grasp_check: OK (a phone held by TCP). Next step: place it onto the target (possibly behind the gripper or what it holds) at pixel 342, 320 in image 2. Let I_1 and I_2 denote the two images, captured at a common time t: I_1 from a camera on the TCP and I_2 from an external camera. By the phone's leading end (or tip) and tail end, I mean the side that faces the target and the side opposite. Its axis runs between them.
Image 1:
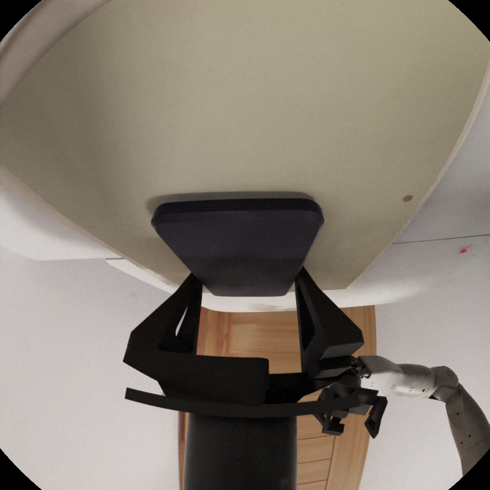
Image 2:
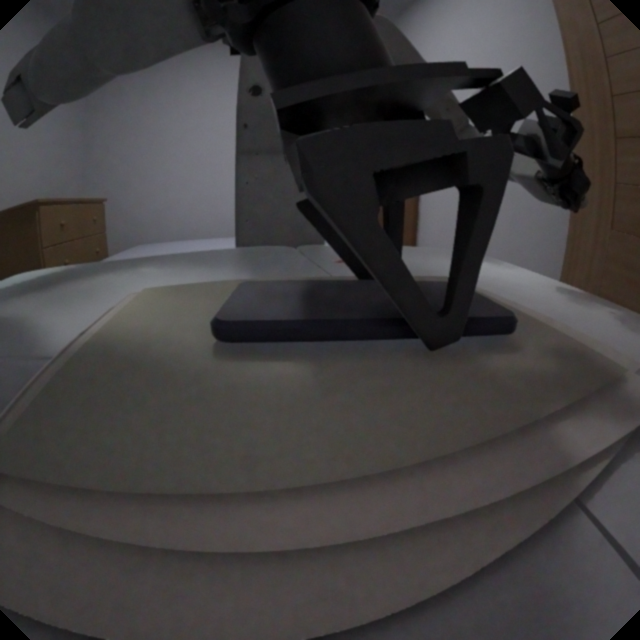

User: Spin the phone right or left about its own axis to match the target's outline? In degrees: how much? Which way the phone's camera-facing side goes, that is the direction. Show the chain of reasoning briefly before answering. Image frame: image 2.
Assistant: Across its leading end, its midline runs from (226, 315) to (483, 312)
Matched to the target, that would run from (223, 322) to (473, 306)
So it's rolled about 8° left
Final answer: Right, 8 degrees
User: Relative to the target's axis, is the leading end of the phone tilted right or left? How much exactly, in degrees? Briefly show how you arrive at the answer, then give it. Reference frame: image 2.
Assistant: Leading end at (367, 313)
10 mm back along its center line: (369, 293)
If it were straight, that would be at (369, 293)
The difference has a component of 0.3 px left
At about 2.08 px/mm, that's 0.3 / 2.08 = 0.1 mm
Its tail end leans asin(0.1 / 10) = 1° that way, so its leading end points right
Final answer: Right, 1 degree
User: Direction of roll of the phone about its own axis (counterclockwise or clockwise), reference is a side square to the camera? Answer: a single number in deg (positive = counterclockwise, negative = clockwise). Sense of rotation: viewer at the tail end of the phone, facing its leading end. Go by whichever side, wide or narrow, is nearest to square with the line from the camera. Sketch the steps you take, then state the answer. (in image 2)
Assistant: Across its leading end, its midline runs from (226, 315) to (483, 312)
Square to the camera, that would run from (237, 304) to (498, 322)
So it's rolled about 14° counterclockwise
Final answer: 14
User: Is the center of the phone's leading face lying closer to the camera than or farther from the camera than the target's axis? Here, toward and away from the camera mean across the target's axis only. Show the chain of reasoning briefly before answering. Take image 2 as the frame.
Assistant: Image 2: leading end at (367, 313), target at (342, 320)
Image 1: leading end at (244, 262), target at (242, 249)
Let g be the gap along the axis, d the offset away from image 2's camera, and s the offset to the right in image 2
s ≈ 12.3 mm
In image 2 it looks 4.2 mm out along the axis: 0.93 g + 0.36 d - 0.02 s = 4.2
In image 1 it looks 2.1 mm across the axis (right is positive): 0.99 d - 0.12 s = 2.1
Solving: g = 3.4 mm, d = 3.6 mm
Final answer: Farther
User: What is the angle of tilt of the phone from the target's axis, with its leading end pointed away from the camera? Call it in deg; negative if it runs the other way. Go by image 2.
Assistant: -1
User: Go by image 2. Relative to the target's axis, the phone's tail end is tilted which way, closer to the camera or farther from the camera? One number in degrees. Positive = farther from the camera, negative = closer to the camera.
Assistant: 1
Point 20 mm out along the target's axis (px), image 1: (240, 282)
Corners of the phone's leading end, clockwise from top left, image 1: (148, 201), (325, 196), (286, 287), (213, 287)
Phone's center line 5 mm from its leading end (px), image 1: (244, 269)
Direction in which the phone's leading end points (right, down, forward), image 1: [0.02, -0.91, 0.42]
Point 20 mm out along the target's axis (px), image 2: (344, 279)
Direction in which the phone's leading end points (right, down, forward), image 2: [-0.01, 0.94, 0.35]
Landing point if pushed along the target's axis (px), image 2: (367, 319)
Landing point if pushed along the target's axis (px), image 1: (245, 257)
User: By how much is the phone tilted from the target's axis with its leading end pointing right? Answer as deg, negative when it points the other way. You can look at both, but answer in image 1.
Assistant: -1
